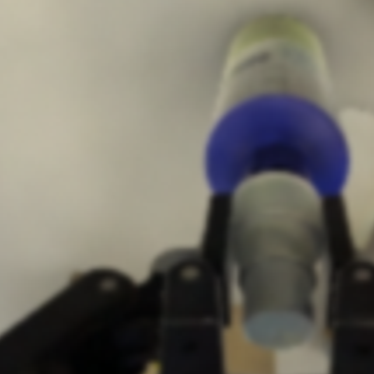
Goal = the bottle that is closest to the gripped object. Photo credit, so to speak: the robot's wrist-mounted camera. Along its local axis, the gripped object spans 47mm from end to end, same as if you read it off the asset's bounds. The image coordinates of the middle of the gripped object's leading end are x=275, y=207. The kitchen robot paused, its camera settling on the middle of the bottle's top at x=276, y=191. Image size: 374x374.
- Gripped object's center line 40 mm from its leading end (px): x=275, y=308
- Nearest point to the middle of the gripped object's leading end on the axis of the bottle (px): x=277, y=212
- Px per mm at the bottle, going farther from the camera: 2.7
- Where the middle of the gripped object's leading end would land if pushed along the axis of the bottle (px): x=275, y=186
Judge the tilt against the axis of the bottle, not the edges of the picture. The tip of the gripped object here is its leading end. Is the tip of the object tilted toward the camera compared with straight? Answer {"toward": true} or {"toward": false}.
{"toward": true}
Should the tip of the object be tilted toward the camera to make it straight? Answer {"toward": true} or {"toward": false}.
{"toward": false}
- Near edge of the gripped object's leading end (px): x=274, y=170
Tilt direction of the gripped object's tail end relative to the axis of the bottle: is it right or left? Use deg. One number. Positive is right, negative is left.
-1
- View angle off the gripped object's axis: 40°
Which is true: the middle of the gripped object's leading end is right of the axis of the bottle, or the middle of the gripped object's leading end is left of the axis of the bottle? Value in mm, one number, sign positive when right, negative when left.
-0.4
